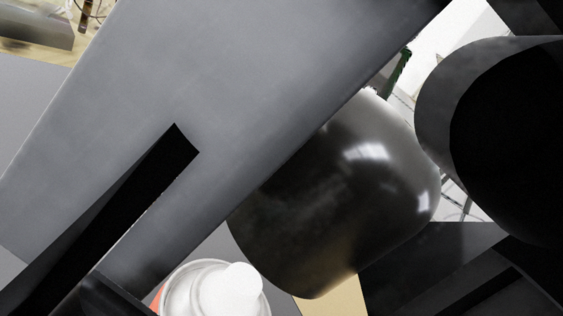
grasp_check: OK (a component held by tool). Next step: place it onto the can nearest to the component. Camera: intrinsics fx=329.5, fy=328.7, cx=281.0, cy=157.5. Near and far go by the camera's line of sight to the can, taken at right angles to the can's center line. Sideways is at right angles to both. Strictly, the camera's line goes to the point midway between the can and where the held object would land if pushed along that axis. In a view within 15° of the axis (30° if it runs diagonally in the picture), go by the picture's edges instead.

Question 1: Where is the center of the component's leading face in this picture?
(281, 226)
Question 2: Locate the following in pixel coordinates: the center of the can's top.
(245, 278)
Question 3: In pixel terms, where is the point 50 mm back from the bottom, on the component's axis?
(398, 131)
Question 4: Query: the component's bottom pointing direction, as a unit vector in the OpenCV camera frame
[-0.67, 0.63, 0.38]
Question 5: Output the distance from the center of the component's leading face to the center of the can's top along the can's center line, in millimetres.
30.2 mm
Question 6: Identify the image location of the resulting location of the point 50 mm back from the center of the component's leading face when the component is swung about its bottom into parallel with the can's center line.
(372, 111)
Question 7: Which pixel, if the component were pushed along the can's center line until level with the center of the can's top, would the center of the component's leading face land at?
(242, 275)
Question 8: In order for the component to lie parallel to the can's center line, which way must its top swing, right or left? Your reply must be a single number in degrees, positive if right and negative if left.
-11
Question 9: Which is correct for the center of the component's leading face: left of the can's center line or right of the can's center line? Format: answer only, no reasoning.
Left
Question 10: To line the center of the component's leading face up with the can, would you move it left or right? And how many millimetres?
Right, 1.5 mm
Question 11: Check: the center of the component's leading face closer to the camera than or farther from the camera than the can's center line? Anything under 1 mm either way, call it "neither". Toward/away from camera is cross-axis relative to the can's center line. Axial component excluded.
neither
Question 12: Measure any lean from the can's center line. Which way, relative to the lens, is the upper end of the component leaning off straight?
Away from the lens
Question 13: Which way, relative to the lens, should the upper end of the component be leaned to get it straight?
Toward the lens
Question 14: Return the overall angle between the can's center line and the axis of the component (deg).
12 degrees
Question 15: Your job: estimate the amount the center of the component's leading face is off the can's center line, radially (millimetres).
1.6 mm
